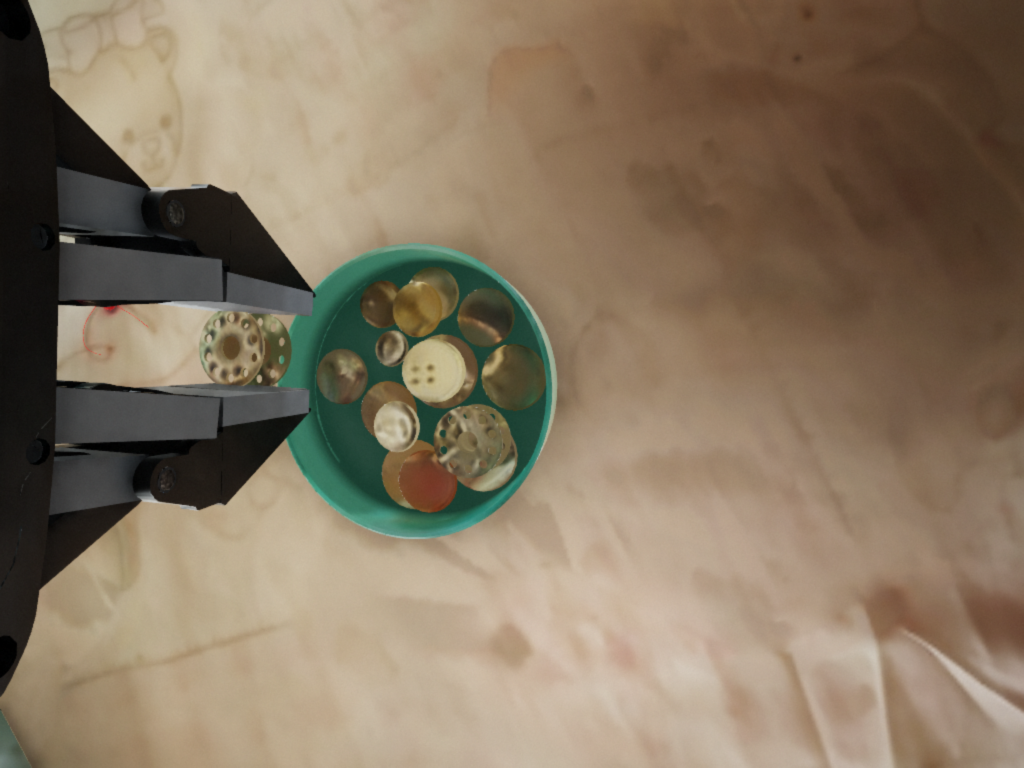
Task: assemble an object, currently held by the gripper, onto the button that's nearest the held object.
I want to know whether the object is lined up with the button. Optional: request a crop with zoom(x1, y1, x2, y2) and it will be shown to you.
zoom(180, 240, 410, 470)
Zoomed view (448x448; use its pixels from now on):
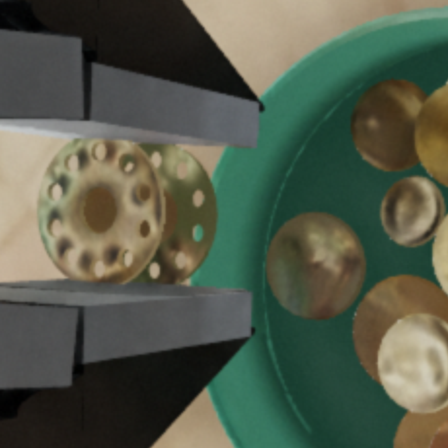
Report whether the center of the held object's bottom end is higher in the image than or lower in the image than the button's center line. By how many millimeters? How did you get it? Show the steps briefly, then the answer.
Leading end at x=157, y=215, button at x=312, y=266
Gap along the axis ≈ 30.0 mm
Pushed straight on, it lands at x=270, y=220
Its miss has a component of 46.1 px up in the image
Scale that way ≈ 6.07 px/mm
Offset = 46.1 / 6.07 = 7.6 mm
Answer: Higher, 7.6 mm
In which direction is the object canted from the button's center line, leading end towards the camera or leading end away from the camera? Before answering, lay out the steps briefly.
If it were straight, the object would be seen about 35° from end-on
It's seen about 39° from end-on
Its back end leans 39 - 35 = 4° away from the camera, so its leading end points towards the camera
Answer: Towards
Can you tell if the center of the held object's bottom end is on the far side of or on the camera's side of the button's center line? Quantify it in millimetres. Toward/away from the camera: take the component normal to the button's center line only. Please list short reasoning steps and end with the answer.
Leading end at x=157, y=215, button at x=312, y=266
Gap along the axis ≈ 30.0 mm
Pushed straight on, it lands at x=270, y=220
Its miss has a component of 41.5 px away from the camera
Scale that way ≈ 5.51 px/mm
Offset = 41.5 / 5.51 = 7.5 mm
Answer: Far side, 7.5 mm
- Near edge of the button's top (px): x=362, y=266
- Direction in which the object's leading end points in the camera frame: [0.30, -0.02, 0.96]
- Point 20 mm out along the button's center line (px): x=244, y=268
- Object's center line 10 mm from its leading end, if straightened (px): x=110, y=213
